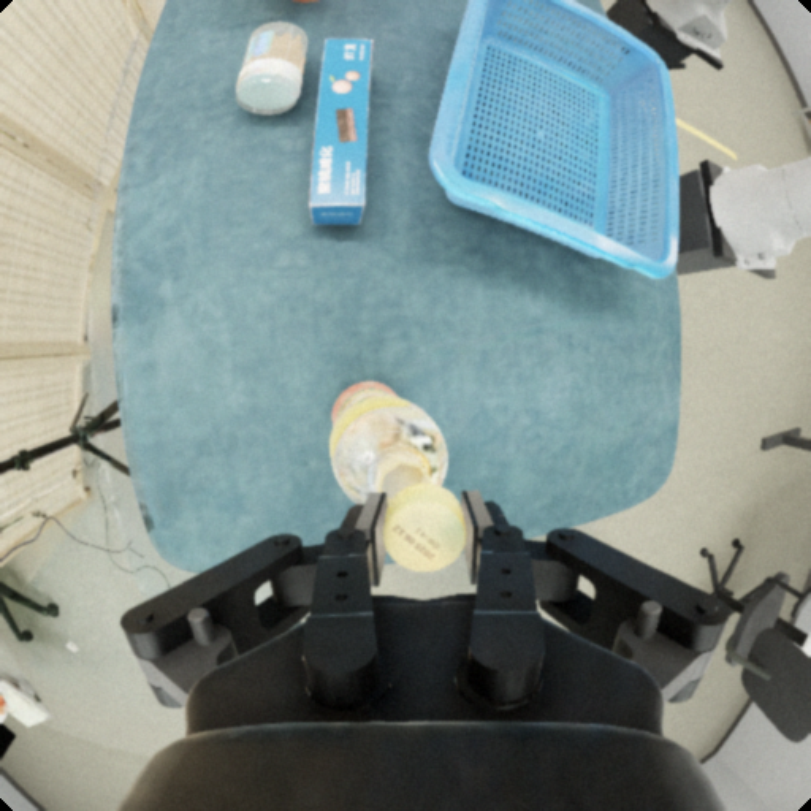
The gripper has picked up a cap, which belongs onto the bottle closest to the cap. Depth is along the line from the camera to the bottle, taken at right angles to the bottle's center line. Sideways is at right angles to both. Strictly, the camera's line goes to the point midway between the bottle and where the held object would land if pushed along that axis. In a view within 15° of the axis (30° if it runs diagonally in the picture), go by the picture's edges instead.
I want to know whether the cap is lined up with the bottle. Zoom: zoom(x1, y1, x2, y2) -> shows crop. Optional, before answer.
zoom(310, 400, 470, 560)
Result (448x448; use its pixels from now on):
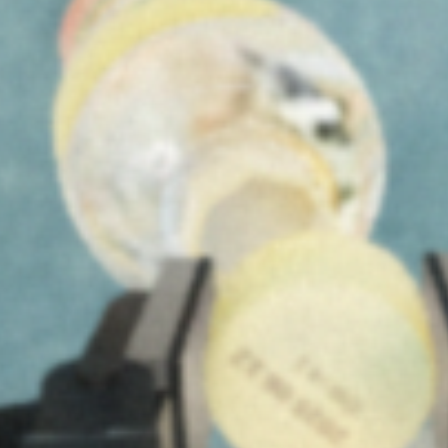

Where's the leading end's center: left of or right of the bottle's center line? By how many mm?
0.8 mm right

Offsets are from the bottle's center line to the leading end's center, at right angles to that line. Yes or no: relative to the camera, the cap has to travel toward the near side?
Yes

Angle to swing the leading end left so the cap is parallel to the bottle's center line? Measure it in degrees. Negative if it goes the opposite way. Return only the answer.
12
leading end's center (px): (319, 332)
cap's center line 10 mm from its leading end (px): (319, 363)
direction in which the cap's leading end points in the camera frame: [0.04, -0.15, 0.99]
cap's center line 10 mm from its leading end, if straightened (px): (335, 362)
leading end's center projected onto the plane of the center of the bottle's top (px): (285, 270)
